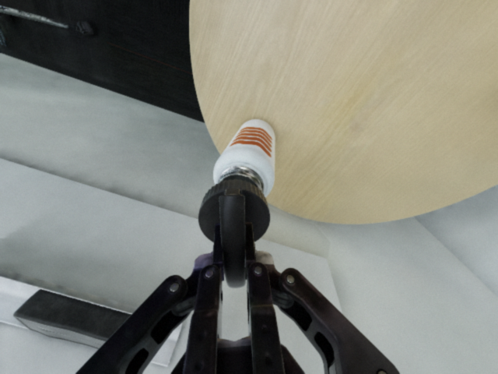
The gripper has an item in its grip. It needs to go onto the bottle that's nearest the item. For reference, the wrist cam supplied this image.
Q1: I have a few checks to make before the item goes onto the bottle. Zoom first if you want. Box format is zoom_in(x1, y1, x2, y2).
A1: zoom_in(150, 130, 340, 320)
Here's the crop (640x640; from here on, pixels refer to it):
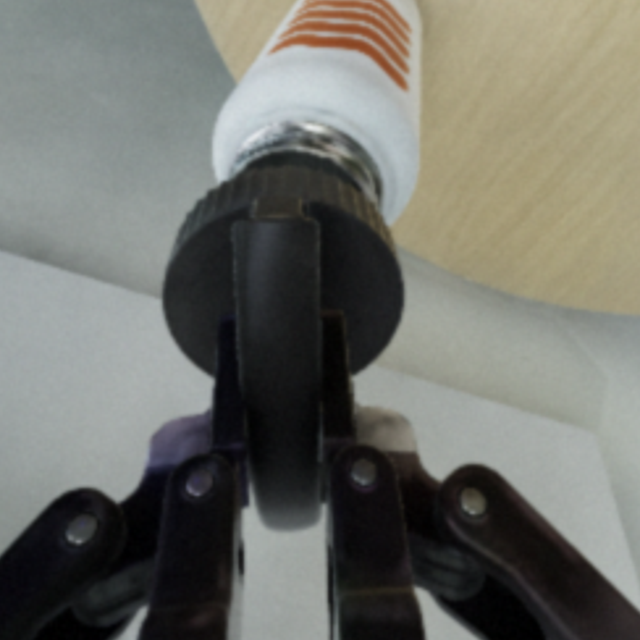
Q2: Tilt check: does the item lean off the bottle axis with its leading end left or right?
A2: Left
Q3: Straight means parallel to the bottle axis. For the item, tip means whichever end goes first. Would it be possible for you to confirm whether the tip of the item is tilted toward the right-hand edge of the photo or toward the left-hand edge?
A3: It is tilted toward the left-hand edge.
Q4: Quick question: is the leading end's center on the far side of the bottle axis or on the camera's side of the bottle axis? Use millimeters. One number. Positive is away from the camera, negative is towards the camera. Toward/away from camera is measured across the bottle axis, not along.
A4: -9.5
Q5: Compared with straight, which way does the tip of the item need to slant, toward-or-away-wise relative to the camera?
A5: Toward the camera
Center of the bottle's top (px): (298, 213)
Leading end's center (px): (285, 265)
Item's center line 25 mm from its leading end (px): (285, 316)
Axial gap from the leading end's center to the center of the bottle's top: 40.4 mm
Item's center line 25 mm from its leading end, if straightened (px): (267, 324)
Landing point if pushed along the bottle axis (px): (307, 194)
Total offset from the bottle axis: 9.6 mm
